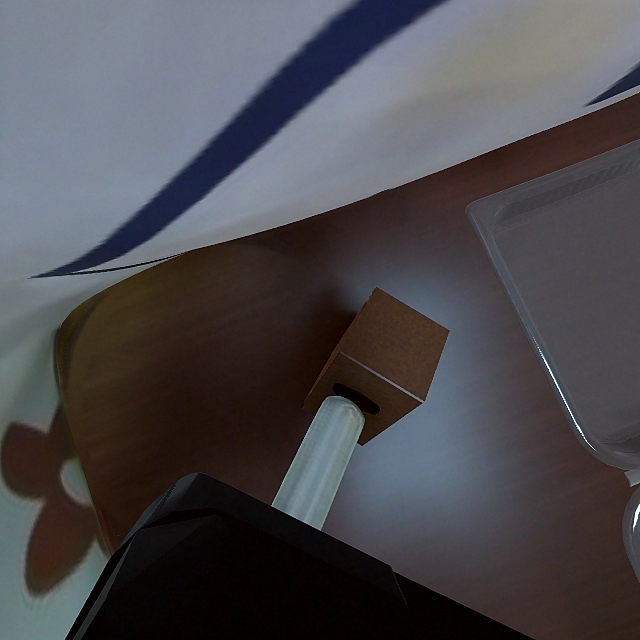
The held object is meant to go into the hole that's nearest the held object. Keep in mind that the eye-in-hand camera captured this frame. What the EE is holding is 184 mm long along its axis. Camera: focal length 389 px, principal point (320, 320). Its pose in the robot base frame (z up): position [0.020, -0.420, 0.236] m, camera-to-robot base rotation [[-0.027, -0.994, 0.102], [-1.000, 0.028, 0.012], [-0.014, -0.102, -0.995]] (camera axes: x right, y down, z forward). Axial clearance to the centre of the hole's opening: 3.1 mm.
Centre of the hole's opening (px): (355, 399)
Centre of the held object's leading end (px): (348, 403)
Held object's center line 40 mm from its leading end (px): (311, 481)
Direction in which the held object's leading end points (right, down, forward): [0.34, -0.41, 0.85]
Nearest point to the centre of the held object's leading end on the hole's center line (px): (352, 405)
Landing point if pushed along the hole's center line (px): (351, 396)
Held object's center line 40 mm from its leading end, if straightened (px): (299, 501)
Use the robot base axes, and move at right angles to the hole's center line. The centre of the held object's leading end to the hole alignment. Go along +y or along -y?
-y
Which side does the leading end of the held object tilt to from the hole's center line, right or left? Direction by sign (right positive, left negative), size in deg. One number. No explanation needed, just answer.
-1
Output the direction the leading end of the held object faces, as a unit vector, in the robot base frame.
[0.48, -0.34, -0.81]
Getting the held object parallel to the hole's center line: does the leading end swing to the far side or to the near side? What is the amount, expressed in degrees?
Near side, 23 degrees
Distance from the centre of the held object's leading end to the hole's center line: 1.9 mm
